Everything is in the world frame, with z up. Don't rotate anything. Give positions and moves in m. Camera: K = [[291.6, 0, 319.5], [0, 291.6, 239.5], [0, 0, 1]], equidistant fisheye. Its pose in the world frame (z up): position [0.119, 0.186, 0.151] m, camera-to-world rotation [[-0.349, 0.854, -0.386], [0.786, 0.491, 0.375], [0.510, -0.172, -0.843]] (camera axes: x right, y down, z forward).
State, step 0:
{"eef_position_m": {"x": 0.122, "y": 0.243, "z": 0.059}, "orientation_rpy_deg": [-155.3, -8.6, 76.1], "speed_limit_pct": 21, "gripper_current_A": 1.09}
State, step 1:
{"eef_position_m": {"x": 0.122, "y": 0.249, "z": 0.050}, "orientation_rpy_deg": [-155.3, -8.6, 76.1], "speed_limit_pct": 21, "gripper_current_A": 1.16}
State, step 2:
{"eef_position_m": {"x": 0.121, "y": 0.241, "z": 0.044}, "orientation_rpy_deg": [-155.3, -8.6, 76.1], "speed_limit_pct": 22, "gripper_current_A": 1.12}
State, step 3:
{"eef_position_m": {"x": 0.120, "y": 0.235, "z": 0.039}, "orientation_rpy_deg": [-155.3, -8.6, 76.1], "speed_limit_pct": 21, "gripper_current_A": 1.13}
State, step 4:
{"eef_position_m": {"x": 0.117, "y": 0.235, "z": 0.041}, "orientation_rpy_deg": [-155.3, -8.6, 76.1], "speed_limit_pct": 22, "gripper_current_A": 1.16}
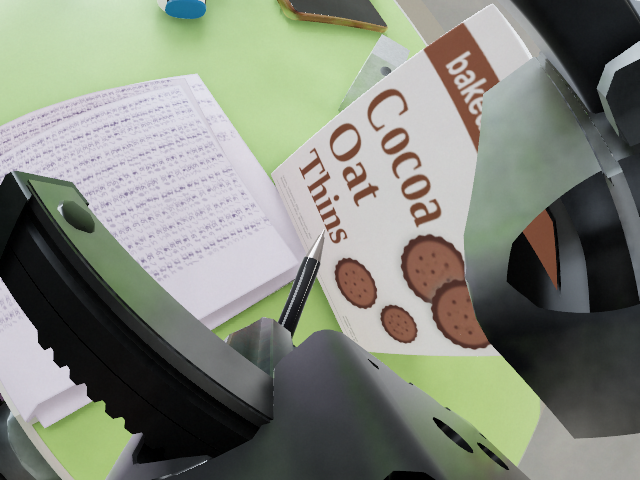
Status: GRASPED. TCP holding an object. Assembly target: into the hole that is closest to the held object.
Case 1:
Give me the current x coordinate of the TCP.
0.117

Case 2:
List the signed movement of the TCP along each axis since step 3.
{"x": -0.003, "y": 0.000, "z": 0.002}
